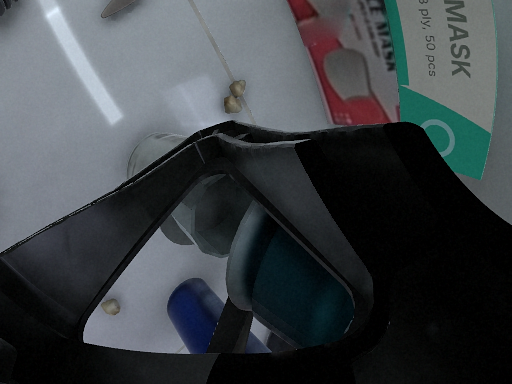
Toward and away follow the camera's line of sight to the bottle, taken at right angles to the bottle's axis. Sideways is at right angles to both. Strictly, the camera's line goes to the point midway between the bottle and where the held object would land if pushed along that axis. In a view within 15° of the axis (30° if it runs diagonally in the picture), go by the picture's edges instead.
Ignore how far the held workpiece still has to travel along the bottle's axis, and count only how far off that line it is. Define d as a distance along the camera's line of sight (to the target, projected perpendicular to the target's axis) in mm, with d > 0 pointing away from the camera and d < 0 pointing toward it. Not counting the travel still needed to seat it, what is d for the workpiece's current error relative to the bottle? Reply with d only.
-2
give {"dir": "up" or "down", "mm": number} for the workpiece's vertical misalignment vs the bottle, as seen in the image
{"dir": "up", "mm": 3}
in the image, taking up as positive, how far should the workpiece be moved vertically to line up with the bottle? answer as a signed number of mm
-3 mm
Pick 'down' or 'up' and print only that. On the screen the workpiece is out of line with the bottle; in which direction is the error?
up
